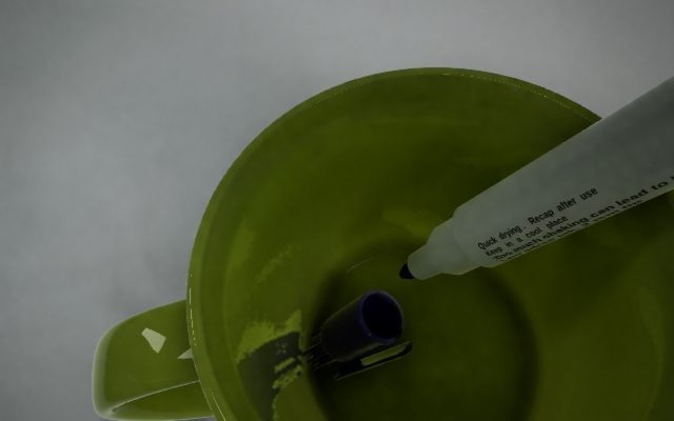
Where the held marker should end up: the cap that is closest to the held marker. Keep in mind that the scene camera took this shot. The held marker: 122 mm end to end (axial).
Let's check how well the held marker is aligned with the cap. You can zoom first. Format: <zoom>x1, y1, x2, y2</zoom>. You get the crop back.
<zoom>310, 190, 480, 360</zoom>
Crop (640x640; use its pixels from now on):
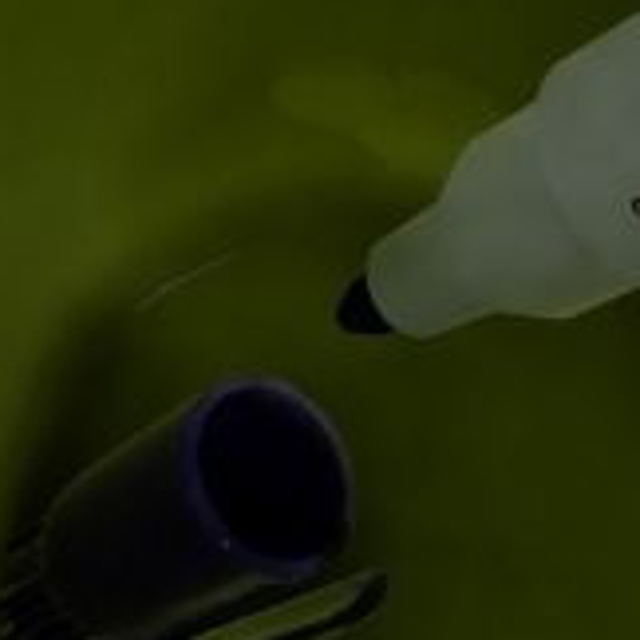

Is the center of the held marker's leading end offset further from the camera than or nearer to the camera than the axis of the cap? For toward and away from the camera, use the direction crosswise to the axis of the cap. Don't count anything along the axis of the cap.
Further

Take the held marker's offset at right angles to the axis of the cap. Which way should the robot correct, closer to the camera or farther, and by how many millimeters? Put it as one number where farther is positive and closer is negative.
-3 mm

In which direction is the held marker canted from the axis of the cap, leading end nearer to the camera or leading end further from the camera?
Further
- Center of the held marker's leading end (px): [342, 321]
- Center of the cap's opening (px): [273, 471]
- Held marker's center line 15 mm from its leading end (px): [481, 248]
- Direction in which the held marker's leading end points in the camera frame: [-0.49, 0.43, 0.76]
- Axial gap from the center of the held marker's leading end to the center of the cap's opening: 11 mm
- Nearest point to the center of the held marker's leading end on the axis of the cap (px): [362, 421]
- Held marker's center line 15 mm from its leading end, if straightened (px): [477, 233]
